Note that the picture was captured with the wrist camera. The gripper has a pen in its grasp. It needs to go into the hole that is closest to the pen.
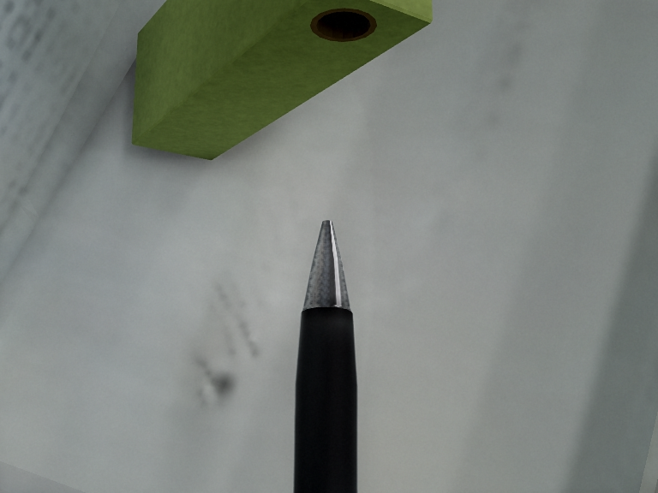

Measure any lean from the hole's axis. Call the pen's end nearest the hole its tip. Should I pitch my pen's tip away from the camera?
No.

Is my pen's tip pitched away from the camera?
Yes.

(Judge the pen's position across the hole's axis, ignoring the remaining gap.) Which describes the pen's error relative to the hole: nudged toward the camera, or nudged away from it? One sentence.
It's nudged away from the camera.

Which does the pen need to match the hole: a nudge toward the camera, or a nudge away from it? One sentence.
It needs a nudge toward the camera.

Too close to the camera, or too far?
Too far.

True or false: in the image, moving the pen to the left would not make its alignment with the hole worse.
False
